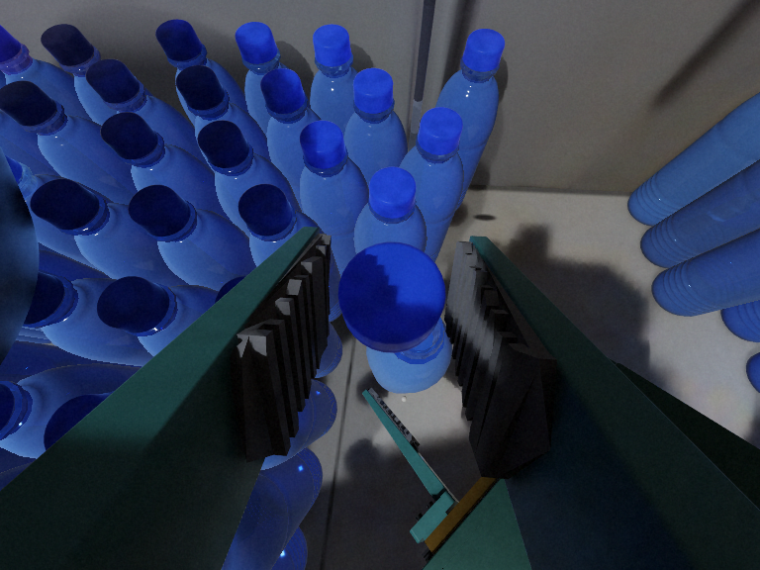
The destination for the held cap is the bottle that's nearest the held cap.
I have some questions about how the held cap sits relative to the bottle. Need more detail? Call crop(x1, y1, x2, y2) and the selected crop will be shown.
crop(300, 230, 480, 410)
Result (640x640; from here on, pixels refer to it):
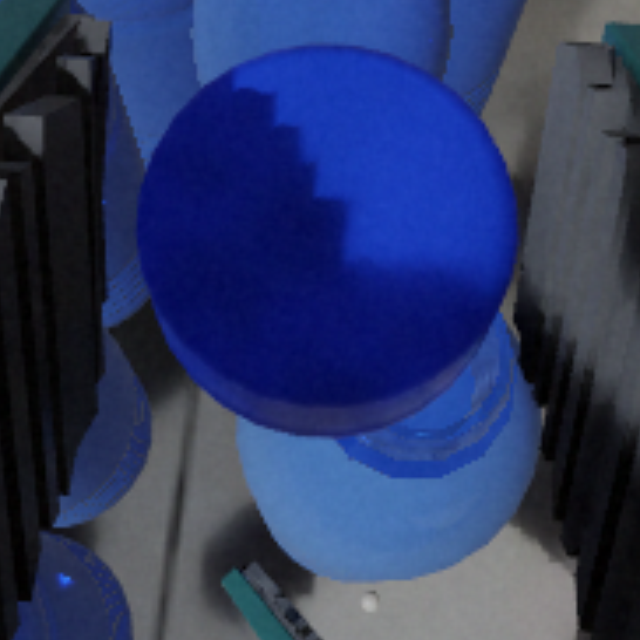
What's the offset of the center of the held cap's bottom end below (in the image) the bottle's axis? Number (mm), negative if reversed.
4.8
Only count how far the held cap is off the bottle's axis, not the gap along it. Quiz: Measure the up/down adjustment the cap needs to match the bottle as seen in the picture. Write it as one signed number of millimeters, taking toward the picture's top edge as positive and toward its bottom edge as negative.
+4.8 mm
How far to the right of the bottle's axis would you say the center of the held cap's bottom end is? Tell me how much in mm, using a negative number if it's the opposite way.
-15.4
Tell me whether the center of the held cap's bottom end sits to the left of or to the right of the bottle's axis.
Left
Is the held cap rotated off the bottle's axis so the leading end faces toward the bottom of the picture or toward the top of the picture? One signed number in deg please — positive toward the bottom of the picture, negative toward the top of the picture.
0.6
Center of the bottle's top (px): (424, 351)
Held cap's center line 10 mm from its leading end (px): (326, 223)
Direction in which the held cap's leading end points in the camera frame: [0.01, 0.35, 0.94]
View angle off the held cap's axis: 17.1°
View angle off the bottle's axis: 13.6°
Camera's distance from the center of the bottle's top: 15.0 cm
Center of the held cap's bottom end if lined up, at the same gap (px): (503, 208)
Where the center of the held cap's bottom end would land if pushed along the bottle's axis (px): (312, 386)
